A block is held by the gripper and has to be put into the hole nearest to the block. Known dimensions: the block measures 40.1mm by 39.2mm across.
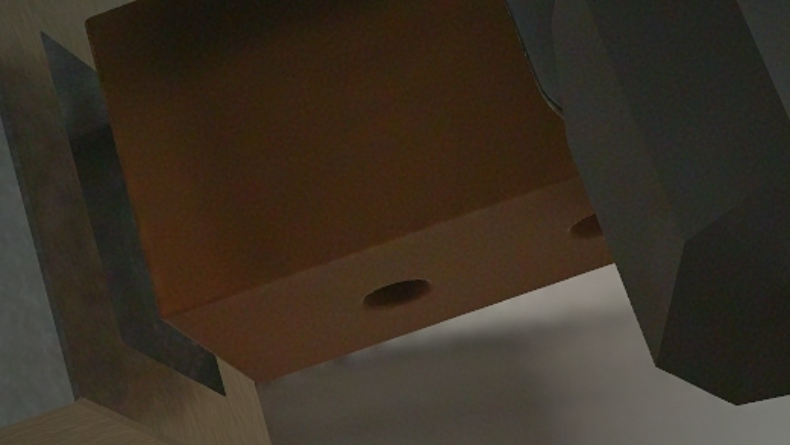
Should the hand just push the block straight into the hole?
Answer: Not yet. Turn the block 2° anticlockwise, as seen from its tail end. Then push it straight in.
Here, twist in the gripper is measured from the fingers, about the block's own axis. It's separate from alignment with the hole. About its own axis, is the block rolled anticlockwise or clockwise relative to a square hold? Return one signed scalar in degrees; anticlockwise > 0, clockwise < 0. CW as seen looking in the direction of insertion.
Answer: 15
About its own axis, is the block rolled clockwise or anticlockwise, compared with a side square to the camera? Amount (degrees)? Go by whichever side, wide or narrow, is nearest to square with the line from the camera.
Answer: Clockwise, 20°
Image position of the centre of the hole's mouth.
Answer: [136, 219]
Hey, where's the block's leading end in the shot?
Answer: [171, 208]
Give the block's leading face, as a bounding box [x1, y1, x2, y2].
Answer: [80, 18, 257, 386]
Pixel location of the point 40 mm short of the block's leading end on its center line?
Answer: [467, 103]
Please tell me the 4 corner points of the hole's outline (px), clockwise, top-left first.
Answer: [39, 29], [148, 109], [226, 397], [122, 343]
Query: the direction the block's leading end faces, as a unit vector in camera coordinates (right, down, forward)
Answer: [-0.93, 0.32, 0.18]
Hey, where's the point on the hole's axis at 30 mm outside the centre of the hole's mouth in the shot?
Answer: [355, 141]
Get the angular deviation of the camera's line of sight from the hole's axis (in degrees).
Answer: 75°
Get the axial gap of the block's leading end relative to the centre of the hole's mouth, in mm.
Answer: 4.8 mm
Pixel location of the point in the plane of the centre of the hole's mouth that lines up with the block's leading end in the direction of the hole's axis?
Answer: [137, 220]
